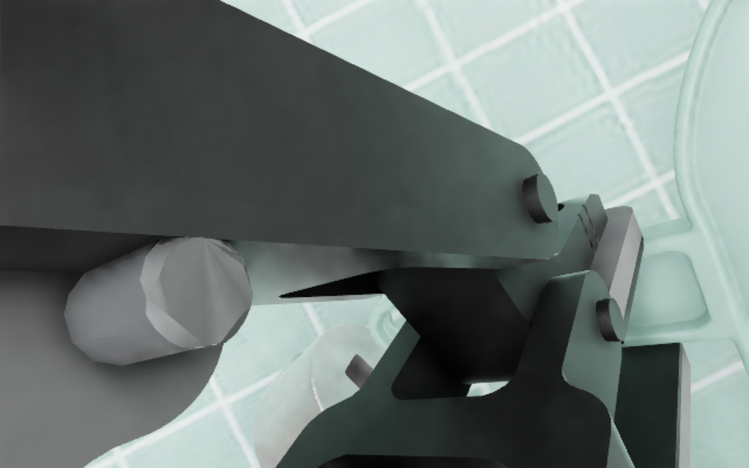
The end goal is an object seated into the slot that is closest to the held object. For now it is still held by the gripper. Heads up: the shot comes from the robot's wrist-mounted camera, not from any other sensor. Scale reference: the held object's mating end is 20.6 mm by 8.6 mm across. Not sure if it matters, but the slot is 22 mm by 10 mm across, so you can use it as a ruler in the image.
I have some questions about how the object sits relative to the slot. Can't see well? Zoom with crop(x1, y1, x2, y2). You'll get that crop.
crop(220, 218, 470, 468)
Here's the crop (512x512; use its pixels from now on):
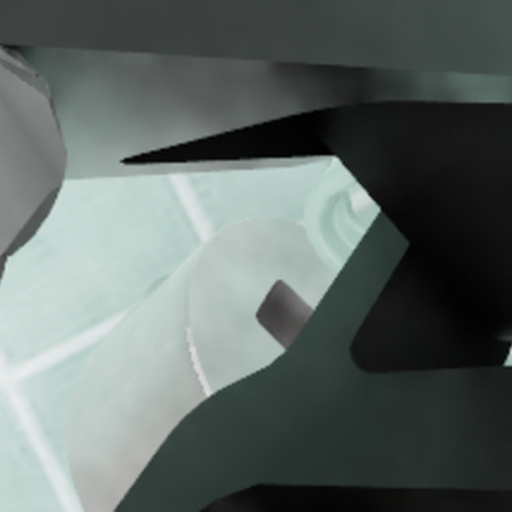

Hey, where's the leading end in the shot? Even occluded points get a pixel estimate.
[321, 228]

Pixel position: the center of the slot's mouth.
[322, 351]

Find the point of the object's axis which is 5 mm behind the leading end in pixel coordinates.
[349, 223]

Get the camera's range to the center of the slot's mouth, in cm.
14.9 cm

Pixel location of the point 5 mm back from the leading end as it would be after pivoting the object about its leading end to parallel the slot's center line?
[344, 207]

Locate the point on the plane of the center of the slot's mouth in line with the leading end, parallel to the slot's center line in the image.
[268, 275]

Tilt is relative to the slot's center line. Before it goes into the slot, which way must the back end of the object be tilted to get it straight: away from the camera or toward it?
The back end must be tilted 8.1° away from the camera.
